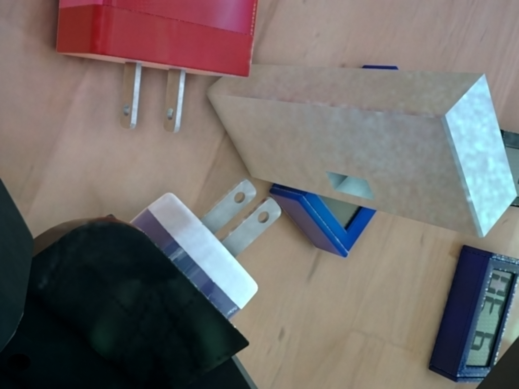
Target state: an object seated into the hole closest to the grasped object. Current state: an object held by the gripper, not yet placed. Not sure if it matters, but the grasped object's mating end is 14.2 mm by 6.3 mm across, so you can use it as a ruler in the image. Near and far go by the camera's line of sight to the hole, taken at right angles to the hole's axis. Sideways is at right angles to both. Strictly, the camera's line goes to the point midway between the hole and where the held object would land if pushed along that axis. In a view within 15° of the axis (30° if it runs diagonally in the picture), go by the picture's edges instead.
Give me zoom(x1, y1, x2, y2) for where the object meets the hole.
zoom(110, 0, 430, 320)
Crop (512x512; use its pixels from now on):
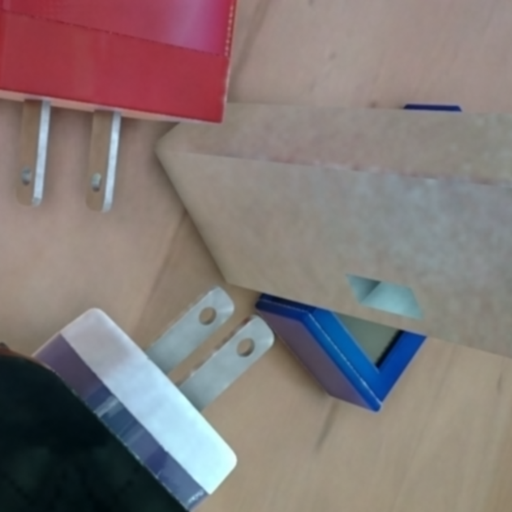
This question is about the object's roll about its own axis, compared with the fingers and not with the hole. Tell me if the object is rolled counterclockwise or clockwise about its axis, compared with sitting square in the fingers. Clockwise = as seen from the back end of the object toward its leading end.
Clockwise
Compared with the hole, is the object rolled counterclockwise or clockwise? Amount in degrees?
Clockwise, 3°
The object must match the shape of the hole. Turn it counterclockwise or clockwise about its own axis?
Counterclockwise
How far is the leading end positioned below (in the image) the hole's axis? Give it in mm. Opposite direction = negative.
-14.0
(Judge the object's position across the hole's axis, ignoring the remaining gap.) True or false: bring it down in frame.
True
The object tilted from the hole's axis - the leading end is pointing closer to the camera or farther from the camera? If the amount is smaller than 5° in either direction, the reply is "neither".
Closer
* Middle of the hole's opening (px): (384, 296)
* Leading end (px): (246, 309)
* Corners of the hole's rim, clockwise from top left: (344, 273), (411, 287), (425, 320), (359, 304)
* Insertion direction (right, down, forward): [0.67, -0.63, 0.39]
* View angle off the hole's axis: 61°
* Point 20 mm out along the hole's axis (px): (305, 377)
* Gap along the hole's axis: 19.2 mm
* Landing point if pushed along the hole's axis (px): (324, 235)
